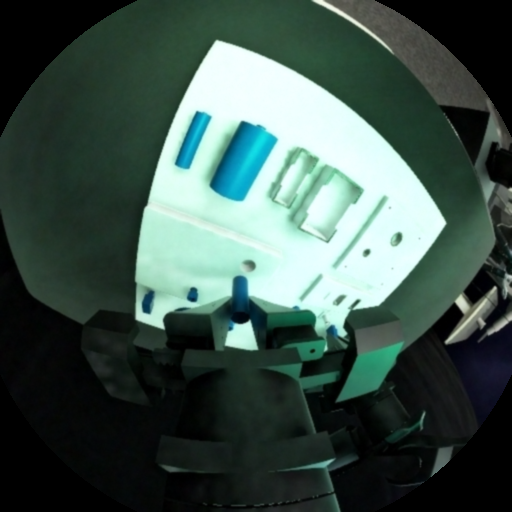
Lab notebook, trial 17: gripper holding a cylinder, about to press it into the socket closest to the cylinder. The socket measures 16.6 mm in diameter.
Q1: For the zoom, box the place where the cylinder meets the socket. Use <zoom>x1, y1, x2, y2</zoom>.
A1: <zoom>200, 250, 300, 350</zoom>
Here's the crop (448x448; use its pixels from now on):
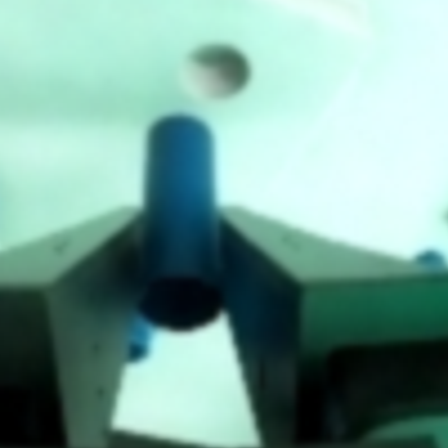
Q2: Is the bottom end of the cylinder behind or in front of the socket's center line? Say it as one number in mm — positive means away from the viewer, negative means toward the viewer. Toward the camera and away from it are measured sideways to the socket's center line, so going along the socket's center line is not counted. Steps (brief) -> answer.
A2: Leading end at [179, 140], socket at [214, 73]
Gap along the axis ≈ 17.1 mm
Pushed straight in, it lands at [179, 92]
Its miss has a component of 18.3 px away from the viewer
Scale that way ≈ 3.28 px/mm
Offset = 18.3 / 3.28 = 5.6 mm
So: 5.6
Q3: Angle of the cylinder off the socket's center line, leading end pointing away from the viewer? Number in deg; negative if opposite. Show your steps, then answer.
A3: If it were straight, the cylinder would be seen about 42° from end-on
It's seen about 38° from end-on
Its tail end leans 42 - 38 = 4° toward the viewer, so its leading end points away from the viewer
So: 4
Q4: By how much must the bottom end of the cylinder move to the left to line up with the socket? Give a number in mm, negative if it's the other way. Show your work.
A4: Leading end at [179, 140], socket at [214, 73]
Gap along the axis ≈ 17.1 mm
Pushed straight in, it lands at [179, 92]
Its miss has a component of 35.5 px to the left
Scale that way ≈ 4.2 px/mm
Offset = 35.5 / 4.2 = 8.5 mm
So: -8.5
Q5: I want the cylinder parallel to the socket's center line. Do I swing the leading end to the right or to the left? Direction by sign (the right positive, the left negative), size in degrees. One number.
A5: 0
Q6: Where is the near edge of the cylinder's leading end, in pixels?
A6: [178, 112]
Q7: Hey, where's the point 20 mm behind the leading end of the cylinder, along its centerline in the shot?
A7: [179, 200]
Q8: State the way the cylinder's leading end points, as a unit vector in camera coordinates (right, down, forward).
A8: [-0.06, -0.51, 0.85]
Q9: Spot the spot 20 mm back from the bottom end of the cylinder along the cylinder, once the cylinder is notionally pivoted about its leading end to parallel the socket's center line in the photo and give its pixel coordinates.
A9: [180, 205]
